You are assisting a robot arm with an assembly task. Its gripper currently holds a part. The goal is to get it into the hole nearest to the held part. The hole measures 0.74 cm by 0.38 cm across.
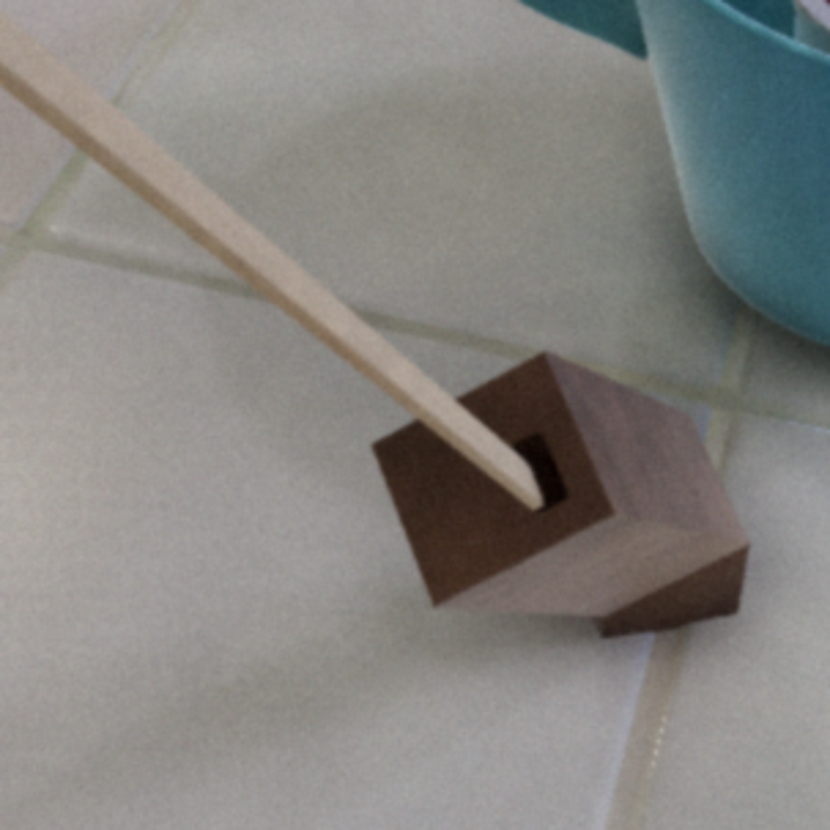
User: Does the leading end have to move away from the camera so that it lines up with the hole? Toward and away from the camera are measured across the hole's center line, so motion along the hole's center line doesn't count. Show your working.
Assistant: Leading end at [530, 486], hole at [538, 472]
Gap along the axis ≈ 12.2 mm
Pushed straight in, it lands at [575, 497]
Its miss has a component of 41.3 px towards the camera
Scale that way ≈ 9.66 px/mm
Offset = 41.3 / 9.66 = 4.3 mm
Answer: yes
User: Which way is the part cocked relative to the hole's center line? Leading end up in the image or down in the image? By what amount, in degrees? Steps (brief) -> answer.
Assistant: Leading end at [530, 486]
50 mm back along its center line: [290, 287]
If it were straight, that would be at [259, 423]
The difference has a component of 140.5 px up in the image
At about 15.47 px/mm, that's 140.5 / 15.47 = 9.1 mm
Its back end leans asin(9.1 / 50) = 10° that way, so its leading end points down in the image
Answer: 10° down
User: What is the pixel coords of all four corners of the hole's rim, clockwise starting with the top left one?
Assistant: [507, 447], [540, 429], [570, 498], [536, 515]
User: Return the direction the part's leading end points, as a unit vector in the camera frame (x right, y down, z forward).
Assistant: [0.31, 0.43, 0.85]
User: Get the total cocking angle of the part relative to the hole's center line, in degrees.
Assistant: 11
